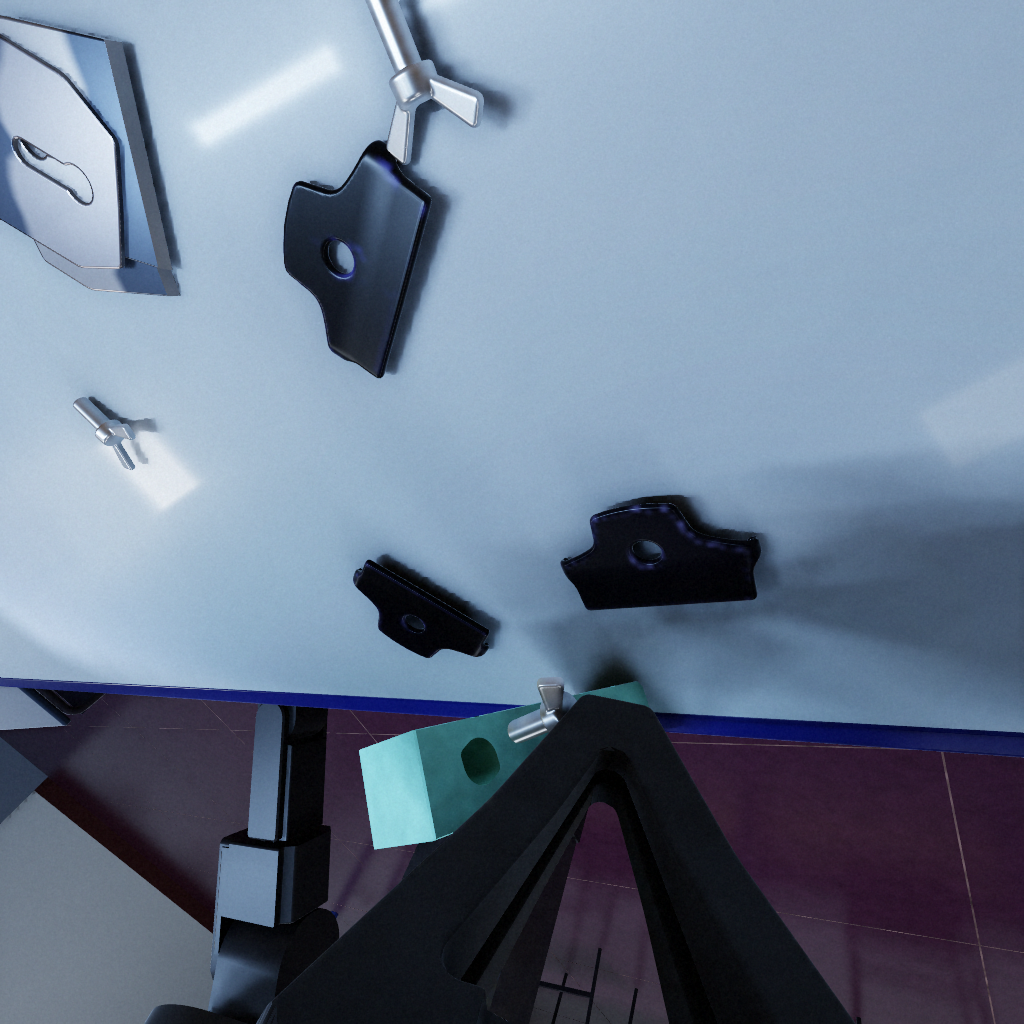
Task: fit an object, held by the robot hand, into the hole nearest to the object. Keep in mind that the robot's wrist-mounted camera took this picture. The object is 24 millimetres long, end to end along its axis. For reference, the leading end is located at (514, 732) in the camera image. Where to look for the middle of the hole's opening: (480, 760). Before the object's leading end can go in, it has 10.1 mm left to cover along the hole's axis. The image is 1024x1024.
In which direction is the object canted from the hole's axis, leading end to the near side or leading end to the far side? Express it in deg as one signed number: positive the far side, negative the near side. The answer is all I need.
-3
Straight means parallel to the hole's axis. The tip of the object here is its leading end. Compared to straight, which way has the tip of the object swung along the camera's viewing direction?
Toward the camera
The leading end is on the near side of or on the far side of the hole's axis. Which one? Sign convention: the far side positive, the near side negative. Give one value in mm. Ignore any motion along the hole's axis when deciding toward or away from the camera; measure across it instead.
2.6
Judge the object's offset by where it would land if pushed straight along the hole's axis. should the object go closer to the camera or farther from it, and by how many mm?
closer to the camera, 2.6 mm
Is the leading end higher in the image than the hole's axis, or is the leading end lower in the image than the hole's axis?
Higher
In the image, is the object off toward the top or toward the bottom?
Top
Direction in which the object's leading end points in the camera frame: [-0.66, 0.49, 0.57]
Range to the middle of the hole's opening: 14.3 cm
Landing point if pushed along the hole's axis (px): (485, 741)
